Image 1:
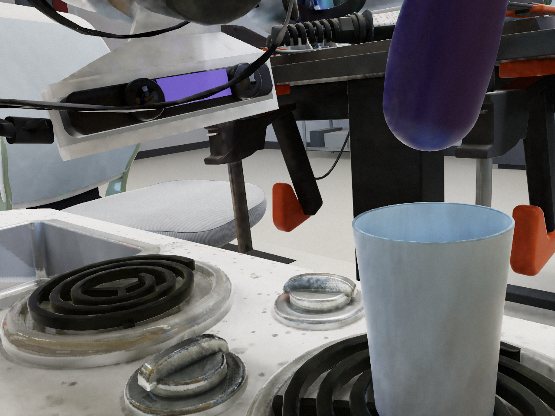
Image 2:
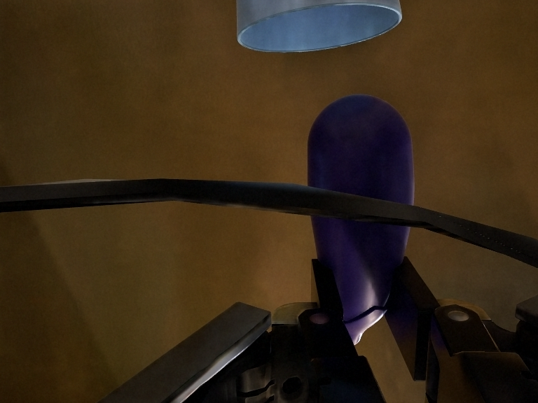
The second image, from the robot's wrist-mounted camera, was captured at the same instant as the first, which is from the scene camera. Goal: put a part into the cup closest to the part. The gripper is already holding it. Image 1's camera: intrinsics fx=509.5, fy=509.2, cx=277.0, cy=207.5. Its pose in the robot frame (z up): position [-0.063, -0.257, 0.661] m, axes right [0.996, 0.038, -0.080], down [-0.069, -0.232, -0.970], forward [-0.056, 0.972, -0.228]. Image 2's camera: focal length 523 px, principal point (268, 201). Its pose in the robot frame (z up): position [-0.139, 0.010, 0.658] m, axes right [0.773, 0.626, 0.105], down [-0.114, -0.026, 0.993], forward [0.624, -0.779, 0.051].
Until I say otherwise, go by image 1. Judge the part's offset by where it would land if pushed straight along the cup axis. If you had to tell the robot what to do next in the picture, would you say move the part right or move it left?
I'd say move it right.
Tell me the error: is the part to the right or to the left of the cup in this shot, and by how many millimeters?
To the left, 2.3 millimeters
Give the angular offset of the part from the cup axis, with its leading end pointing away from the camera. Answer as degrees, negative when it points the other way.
13
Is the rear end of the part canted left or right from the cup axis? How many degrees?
Right, 14°
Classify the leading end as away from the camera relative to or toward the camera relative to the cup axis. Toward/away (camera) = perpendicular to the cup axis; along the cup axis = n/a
Away
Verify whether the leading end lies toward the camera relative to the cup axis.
No
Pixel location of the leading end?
(421, 147)
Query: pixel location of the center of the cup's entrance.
(429, 219)
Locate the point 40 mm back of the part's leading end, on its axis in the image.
(454, 19)
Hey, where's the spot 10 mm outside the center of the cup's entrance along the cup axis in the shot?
(429, 188)
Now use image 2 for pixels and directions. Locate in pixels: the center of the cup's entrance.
(318, 31)
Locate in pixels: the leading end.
(356, 95)
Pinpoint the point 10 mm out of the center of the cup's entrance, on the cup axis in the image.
(321, 65)
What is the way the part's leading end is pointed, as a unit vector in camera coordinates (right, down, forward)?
[-0.08, -0.92, -0.37]
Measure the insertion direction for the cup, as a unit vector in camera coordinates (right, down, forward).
[-0.11, -0.99, -0.05]
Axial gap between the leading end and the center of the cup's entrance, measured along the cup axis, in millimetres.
21.0 mm
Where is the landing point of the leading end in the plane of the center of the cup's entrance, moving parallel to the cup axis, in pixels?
(349, 19)
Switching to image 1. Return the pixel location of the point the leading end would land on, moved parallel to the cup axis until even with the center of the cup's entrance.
(422, 210)
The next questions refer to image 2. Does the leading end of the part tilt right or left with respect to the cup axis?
Right
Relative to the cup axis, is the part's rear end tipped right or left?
Left
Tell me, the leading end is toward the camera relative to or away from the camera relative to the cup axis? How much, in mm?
Toward, 7.7 mm
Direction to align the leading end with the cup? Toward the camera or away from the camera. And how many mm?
Away, 7.7 mm
